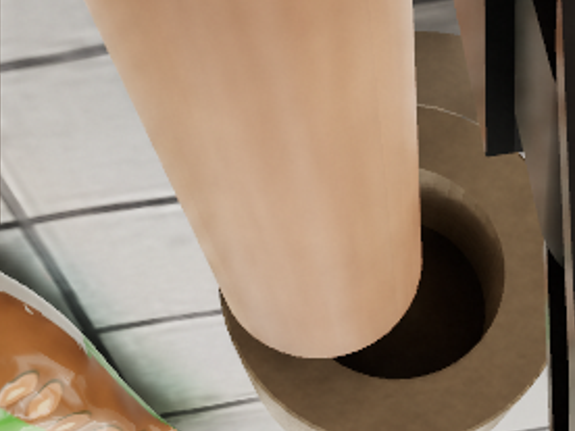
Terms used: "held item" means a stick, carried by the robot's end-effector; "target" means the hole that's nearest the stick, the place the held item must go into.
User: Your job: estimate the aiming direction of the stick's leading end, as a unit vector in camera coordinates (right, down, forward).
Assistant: [-0.01, 0.28, 0.96]
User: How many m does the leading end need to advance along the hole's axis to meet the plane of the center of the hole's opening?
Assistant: Hard to tell from nearly end-on: probably 0.000 to 0.018 m. A side view would help.
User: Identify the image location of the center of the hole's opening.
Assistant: (396, 271)
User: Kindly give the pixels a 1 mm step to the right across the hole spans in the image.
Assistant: 7.4
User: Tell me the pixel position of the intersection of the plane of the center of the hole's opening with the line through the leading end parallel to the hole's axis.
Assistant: (321, 272)
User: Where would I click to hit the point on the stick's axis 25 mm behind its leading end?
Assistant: (305, 199)
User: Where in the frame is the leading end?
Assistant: (321, 264)
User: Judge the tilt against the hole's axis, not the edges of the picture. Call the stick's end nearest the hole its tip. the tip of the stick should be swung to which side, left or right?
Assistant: left
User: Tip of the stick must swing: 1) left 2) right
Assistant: 1
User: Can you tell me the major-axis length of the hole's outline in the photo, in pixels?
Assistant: 219
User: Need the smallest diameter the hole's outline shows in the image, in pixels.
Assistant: 212
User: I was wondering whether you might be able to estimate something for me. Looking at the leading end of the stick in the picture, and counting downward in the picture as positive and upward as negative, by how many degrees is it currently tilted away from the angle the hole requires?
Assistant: +6°
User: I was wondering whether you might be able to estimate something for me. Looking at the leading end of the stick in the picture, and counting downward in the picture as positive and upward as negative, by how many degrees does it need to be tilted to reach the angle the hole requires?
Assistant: -6°
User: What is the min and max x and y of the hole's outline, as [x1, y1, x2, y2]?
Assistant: [286, 165, 504, 379]
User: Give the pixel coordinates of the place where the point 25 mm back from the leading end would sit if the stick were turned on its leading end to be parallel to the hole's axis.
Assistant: (317, 220)
